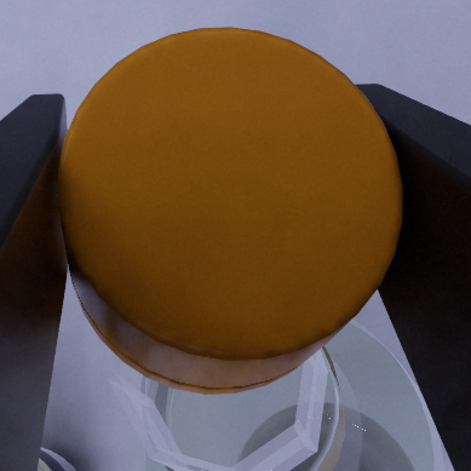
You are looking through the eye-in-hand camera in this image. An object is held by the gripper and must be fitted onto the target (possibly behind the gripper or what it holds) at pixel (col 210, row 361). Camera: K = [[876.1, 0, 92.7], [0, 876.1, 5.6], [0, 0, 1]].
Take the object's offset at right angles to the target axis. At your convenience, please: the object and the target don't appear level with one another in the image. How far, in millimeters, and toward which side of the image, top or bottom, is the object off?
Toward the top, 10 mm
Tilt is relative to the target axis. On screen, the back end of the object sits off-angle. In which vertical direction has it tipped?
Down
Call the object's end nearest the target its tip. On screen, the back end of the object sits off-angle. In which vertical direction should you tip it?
Up
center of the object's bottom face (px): (207, 243)
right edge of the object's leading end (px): (349, 239)
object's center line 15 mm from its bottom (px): (219, 209)
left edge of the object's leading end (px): (67, 247)
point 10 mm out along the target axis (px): (197, 345)
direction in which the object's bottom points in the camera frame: [0.03, 0.48, 0.88]
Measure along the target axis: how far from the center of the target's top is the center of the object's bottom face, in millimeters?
Can't tell exactly from nearly end-on: probably 12 to 26 mm. A side view would settle it.
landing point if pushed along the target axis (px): (231, 286)
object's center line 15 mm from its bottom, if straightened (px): (183, 201)
